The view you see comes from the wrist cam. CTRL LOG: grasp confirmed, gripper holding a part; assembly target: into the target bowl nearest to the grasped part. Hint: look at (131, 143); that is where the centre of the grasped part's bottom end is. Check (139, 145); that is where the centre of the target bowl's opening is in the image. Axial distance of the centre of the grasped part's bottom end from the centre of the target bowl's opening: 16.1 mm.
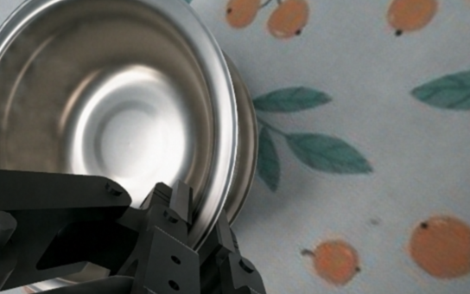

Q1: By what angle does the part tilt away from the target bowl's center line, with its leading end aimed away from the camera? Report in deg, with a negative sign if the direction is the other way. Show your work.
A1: If it were straight, the part would be seen about 36° from end-on
It's seen about 31° from end-on
Its rear end leans 36 - 31 = 5° towards the camera, so its leading end points away from the camera
Answer: 5

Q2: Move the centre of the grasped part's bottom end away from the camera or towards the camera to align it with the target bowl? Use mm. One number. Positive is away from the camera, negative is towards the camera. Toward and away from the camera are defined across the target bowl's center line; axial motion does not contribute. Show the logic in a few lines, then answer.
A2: Leading end at (131, 143), target bowl at (139, 145)
Gap along the axis ≈ 16.1 mm
Pushed straight in, it lands at (149, 145)
Its miss has a component of 9.7 px towards the camera
Scale that way ≈ 1.53 px/mm
Offset = 9.7 / 1.53 = 6.3 mm
Answer: 6.3

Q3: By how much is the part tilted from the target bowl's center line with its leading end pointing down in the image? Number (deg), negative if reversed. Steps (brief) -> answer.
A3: Leading end at (131, 143)
30 mm back along its center line: (96, 139)
If it were straight, that would be at (90, 139)
The difference has a component of 0.9 px up in the image
At about 2.31 px/mm, that's 0.9 / 2.31 = 0.4 mm
Its rear end leans asin(0.4 / 30) = 1° that way, so its leading end points down in the image
Answer: 1

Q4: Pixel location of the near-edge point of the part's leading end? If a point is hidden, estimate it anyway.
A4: (197, 150)

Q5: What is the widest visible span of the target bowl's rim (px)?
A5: 219 px

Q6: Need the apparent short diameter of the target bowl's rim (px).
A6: 180 px

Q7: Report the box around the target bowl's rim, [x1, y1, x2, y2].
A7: [61, 36, 241, 255]

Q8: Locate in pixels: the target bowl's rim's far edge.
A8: (61, 137)

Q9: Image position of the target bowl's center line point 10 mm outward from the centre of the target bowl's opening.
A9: (128, 144)

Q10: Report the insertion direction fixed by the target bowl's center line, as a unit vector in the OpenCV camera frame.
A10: [0.51, 0.03, 0.86]

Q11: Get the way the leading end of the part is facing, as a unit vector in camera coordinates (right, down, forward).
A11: [0.42, 0.04, 0.91]

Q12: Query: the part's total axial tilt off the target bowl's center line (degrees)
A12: 6 degrees
